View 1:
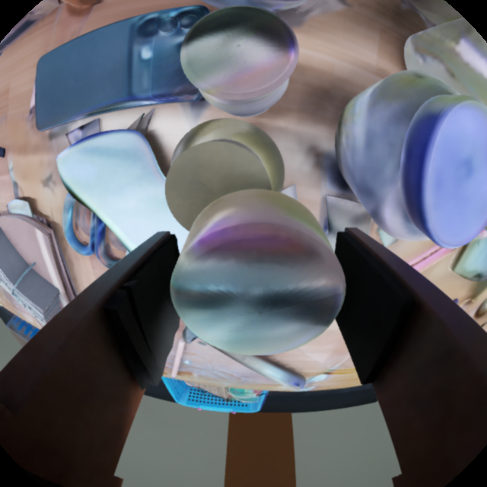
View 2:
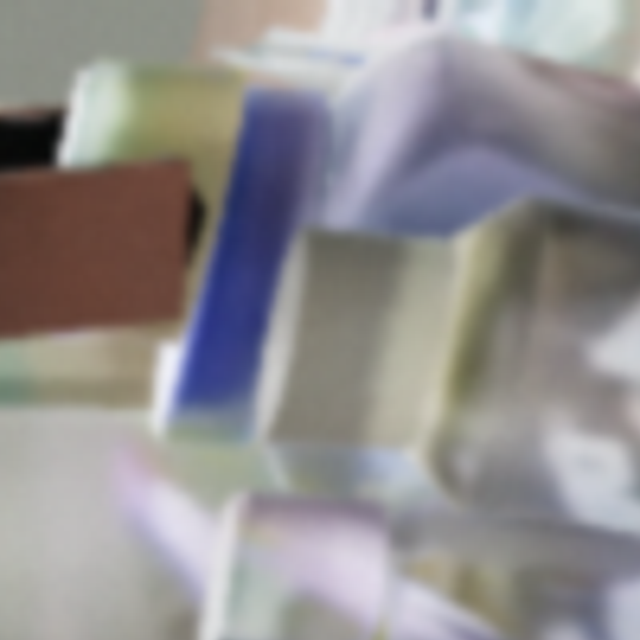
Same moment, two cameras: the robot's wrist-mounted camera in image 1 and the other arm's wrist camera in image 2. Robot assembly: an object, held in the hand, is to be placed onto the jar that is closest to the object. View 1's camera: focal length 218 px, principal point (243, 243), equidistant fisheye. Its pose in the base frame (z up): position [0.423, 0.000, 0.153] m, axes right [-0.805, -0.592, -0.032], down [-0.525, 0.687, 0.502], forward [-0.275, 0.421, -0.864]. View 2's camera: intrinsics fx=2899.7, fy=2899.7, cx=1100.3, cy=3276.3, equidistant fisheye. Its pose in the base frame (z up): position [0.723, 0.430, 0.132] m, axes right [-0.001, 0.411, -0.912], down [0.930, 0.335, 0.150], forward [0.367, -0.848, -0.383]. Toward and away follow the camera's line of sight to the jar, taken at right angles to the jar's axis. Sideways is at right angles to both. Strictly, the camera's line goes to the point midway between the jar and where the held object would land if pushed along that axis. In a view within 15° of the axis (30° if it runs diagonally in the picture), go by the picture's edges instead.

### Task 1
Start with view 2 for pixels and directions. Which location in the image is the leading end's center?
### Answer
(209, 206)
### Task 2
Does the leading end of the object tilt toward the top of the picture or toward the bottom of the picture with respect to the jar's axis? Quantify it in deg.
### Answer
2° down
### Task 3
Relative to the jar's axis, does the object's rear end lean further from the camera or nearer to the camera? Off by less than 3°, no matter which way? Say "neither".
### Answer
neither
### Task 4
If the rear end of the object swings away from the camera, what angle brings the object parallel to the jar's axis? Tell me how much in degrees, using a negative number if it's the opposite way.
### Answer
1
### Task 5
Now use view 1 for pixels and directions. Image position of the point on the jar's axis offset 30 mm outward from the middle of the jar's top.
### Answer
(198, 234)
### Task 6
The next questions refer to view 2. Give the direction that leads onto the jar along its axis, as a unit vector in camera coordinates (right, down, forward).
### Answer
[0.91, -0.15, 0.38]
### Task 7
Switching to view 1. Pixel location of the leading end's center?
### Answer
(257, 260)
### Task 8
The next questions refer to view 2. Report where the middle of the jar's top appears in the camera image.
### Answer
(280, 334)
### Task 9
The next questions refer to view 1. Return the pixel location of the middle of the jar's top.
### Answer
(217, 194)
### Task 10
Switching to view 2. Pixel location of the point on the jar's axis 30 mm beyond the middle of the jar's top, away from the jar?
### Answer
(77, 325)
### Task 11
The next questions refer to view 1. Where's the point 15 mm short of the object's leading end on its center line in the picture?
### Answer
(257, 292)
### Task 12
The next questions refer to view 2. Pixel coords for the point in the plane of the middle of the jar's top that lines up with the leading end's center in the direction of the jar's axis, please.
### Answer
(299, 211)
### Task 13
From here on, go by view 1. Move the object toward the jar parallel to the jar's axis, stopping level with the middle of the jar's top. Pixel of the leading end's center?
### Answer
(256, 240)
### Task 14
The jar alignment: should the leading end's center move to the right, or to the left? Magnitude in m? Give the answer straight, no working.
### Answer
0.0166 m left
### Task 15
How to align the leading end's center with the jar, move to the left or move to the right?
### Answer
Left
